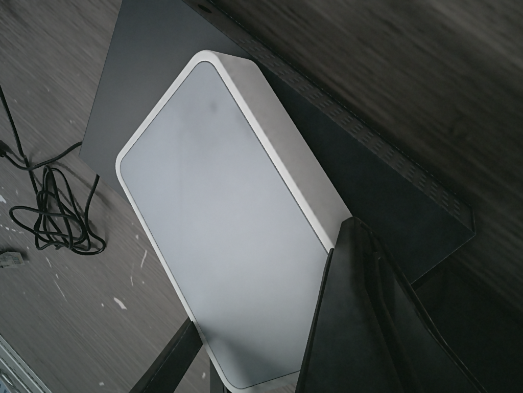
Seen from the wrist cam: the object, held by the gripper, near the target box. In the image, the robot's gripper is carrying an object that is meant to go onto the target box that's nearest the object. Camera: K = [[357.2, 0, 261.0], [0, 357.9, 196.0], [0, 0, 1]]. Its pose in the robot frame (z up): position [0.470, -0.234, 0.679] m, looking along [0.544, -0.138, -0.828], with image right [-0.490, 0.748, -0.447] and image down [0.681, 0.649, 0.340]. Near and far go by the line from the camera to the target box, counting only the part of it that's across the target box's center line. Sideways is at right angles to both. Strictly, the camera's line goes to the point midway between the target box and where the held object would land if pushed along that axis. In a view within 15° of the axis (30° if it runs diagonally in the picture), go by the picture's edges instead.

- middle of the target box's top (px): [226, 185]
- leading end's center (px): [258, 221]
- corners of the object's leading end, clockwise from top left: [249, 49], [417, 314], [265, 367], [153, 159]
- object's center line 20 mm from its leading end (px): [224, 234]
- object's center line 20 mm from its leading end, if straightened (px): [230, 244]
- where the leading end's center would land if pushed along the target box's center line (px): [271, 209]
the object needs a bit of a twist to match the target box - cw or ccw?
ccw
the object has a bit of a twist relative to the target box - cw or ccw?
cw
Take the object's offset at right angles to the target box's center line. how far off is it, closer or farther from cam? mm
closer, 12 mm
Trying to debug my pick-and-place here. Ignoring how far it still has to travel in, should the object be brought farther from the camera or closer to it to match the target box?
Farther
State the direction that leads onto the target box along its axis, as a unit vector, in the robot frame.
[0.00, 0.00, -1.00]
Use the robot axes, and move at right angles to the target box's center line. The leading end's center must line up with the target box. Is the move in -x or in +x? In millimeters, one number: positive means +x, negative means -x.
6
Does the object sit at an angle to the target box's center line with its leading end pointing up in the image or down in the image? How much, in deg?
down, 12°
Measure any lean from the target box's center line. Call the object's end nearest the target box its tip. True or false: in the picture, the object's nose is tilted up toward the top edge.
False
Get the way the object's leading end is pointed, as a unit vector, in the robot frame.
[0.05, 0.20, -0.98]
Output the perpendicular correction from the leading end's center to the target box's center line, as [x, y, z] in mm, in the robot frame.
[6.0, -21.5, 0.0]
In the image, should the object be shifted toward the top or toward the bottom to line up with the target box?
Toward the top
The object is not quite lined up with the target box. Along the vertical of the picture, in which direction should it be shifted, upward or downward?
Upward
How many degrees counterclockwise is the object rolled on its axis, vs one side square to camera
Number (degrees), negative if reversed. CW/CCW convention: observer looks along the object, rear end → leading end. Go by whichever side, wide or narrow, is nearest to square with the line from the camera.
11
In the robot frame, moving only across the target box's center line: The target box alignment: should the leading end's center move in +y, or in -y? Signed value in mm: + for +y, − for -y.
-21
